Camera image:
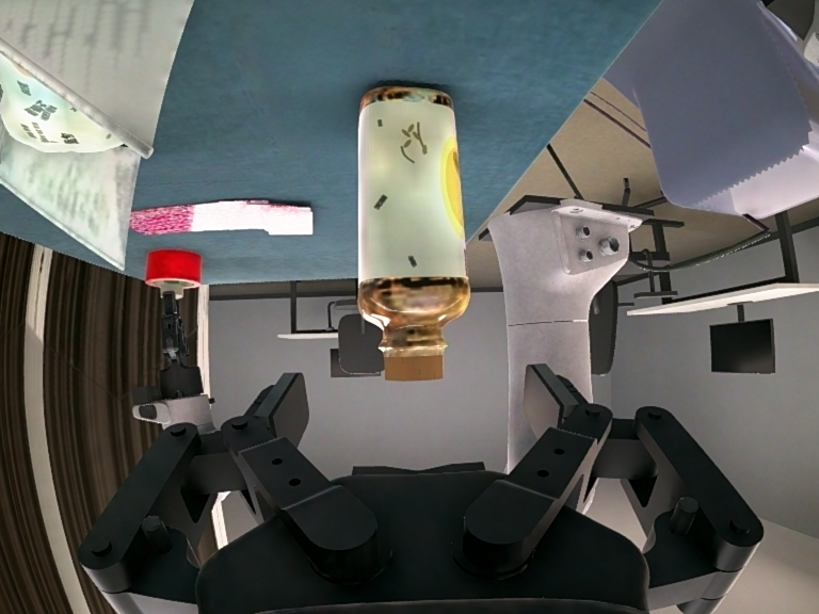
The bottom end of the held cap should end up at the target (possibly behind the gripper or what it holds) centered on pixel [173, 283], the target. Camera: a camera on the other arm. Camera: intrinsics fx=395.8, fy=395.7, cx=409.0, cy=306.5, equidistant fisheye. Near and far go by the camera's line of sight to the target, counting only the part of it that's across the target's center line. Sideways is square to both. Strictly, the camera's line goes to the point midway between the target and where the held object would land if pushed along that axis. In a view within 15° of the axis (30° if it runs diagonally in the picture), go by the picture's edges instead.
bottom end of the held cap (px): (171, 286)
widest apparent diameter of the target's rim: 42 px
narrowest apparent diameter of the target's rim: 7 px
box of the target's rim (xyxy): [152, 280, 194, 287]
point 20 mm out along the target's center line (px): (172, 295)
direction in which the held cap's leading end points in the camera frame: [-0.16, -0.98, 0.13]
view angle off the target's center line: 80.7°
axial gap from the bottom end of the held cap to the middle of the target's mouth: 4.7 mm
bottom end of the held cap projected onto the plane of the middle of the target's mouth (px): (171, 284)
